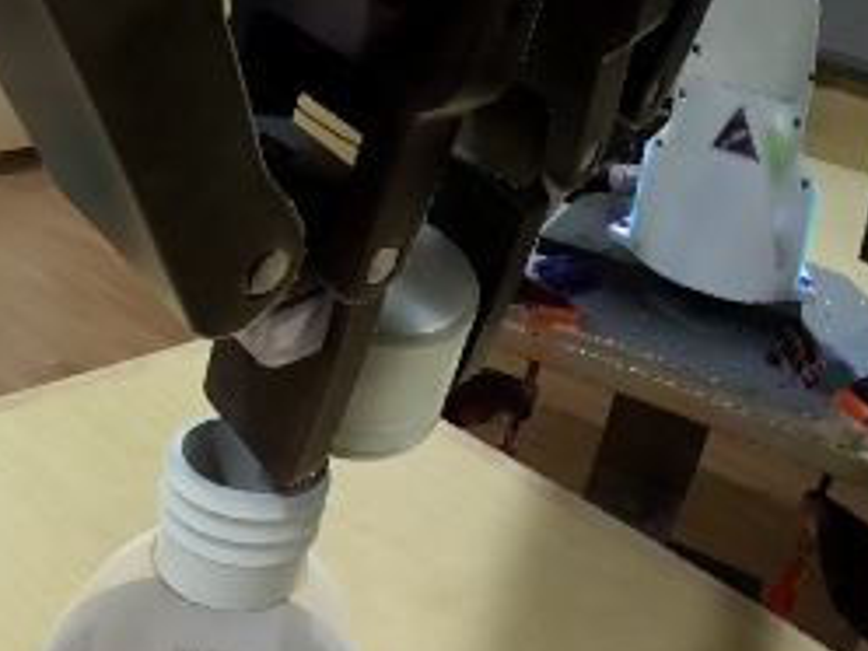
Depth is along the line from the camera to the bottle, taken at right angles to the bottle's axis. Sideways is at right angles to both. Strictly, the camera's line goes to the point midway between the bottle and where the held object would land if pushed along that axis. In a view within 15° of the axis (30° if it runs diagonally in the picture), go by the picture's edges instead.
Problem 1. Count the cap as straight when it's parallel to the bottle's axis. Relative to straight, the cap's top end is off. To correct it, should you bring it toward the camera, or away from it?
away
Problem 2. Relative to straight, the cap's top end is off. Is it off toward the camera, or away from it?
toward
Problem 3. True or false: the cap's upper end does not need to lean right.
true
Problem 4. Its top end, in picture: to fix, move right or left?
left
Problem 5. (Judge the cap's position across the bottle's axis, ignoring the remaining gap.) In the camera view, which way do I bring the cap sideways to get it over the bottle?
To the left
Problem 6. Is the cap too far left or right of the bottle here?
right
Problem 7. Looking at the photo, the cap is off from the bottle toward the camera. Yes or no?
No
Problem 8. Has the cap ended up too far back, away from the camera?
Yes
